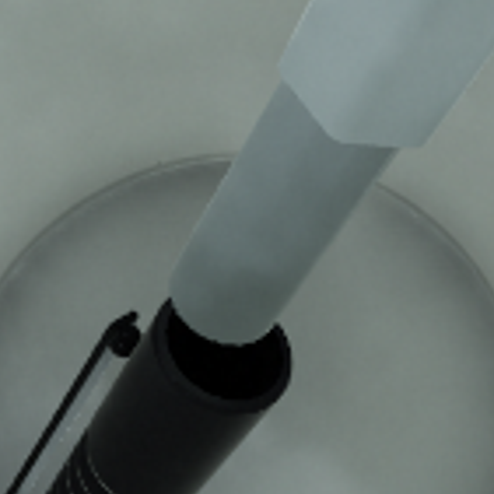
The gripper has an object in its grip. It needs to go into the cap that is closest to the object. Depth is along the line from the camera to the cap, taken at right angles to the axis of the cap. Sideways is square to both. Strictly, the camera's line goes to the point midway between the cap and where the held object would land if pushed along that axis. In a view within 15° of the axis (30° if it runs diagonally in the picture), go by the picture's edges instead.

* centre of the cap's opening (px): [225, 345]
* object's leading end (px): [224, 293]
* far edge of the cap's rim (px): [252, 306]
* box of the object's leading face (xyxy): [169, 243, 279, 344]
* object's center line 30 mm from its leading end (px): [386, 44]
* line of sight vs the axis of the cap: 40°
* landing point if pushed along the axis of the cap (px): [180, 357]
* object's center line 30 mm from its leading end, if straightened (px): [408, 29]

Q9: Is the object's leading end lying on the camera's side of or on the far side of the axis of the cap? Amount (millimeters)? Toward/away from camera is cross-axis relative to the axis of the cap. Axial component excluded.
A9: camera's side, 3.7 mm

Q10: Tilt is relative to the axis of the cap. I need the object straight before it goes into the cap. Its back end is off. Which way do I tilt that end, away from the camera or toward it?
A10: Away from the camera.

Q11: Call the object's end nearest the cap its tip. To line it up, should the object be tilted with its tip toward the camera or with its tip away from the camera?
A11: Tilt it 4° with its tip toward the camera.

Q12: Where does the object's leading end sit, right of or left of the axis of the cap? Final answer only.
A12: left
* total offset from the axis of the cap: 4.5 mm
